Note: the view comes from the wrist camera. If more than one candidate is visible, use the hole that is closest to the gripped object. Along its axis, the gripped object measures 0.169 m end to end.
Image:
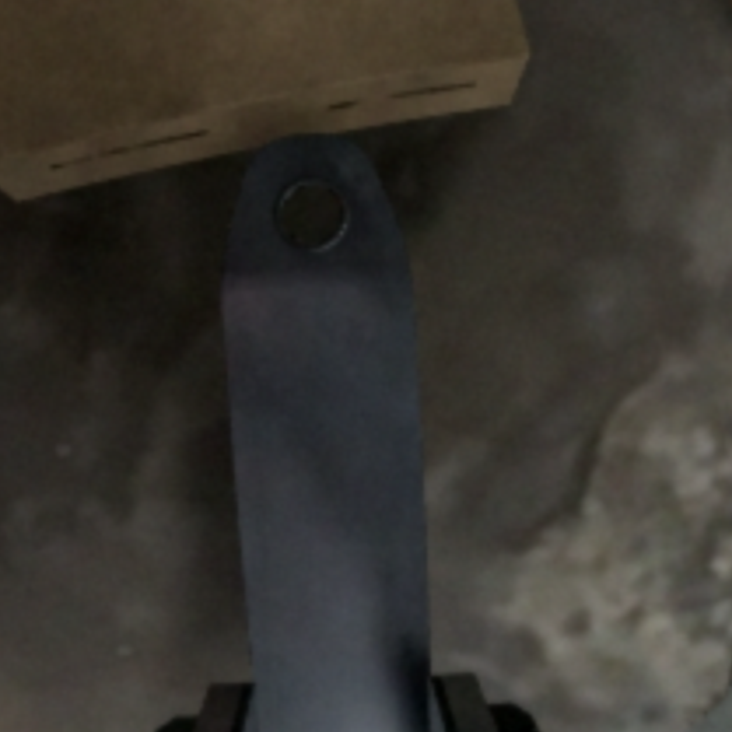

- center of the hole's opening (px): (395, 96)
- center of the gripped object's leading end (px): (306, 133)
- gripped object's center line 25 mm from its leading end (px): (318, 317)
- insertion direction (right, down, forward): [-0.18, -0.98, -0.02]
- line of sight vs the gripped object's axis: 81 degrees
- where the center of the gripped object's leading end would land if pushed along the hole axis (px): (301, 111)
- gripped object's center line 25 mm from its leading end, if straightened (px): (341, 311)
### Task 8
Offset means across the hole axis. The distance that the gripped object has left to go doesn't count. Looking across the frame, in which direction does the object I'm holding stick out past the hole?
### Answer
To the left.
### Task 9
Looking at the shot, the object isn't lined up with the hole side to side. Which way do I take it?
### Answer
Right
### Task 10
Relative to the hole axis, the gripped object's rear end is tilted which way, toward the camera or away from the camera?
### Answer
away
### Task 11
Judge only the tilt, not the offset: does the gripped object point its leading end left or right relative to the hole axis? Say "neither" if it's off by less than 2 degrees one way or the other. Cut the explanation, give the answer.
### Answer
right
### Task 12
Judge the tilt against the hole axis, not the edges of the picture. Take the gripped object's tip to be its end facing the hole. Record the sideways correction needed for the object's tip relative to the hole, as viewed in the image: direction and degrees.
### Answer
Left, 8°
